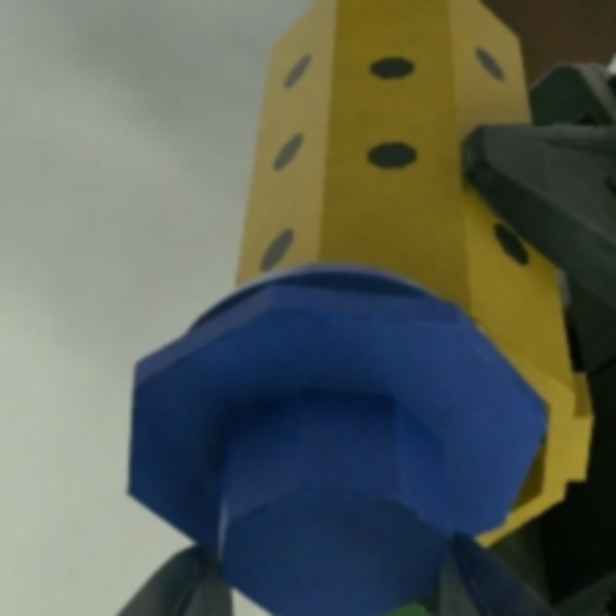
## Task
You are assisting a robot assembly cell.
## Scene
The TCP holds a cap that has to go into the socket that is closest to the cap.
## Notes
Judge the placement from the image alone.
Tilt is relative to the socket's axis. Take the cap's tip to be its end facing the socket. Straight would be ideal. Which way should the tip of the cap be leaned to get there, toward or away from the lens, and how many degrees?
Away from the lens, 5°
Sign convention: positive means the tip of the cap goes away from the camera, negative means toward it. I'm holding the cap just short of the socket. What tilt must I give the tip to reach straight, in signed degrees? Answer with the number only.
5
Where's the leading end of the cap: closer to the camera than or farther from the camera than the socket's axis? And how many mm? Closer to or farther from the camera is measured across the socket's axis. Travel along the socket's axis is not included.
17.5 mm closer
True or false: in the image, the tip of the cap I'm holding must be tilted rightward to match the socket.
True
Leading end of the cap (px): (328, 367)
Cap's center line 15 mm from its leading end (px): (330, 461)
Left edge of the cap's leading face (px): (182, 370)
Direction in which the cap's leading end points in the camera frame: [0.00, -0.75, 0.67]
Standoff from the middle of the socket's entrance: 3.1 mm
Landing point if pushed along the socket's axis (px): (329, 351)
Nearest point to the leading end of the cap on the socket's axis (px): (394, 469)
